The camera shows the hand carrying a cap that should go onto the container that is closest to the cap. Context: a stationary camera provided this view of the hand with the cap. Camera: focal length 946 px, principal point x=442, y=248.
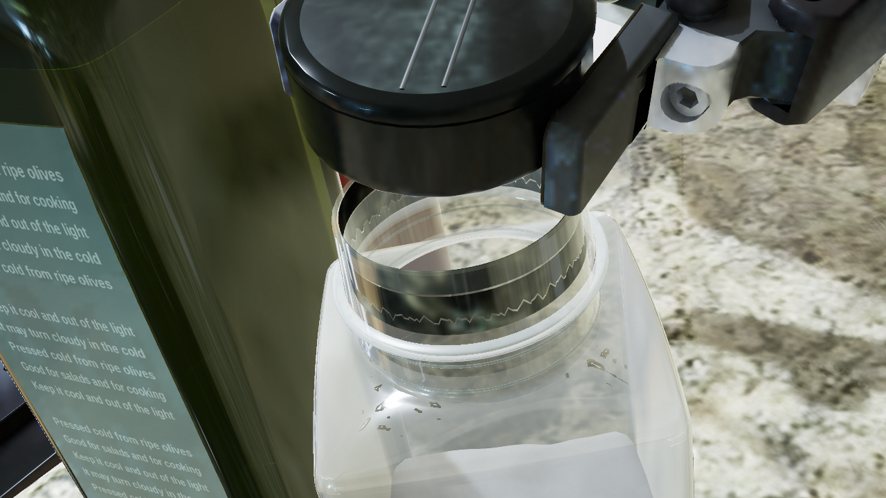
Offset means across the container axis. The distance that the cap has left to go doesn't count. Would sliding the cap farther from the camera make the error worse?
Yes
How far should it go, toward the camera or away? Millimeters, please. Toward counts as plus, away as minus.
+7.7 mm
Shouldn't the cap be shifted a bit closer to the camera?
Yes
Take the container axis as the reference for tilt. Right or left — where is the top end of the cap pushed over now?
It is pushed over to the right.
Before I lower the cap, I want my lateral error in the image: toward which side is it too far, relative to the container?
The right.
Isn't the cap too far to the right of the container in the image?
Yes
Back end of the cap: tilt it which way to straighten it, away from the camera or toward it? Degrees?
Away from the camera, 12°
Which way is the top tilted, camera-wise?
Toward the camera.
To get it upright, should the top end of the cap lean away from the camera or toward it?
away
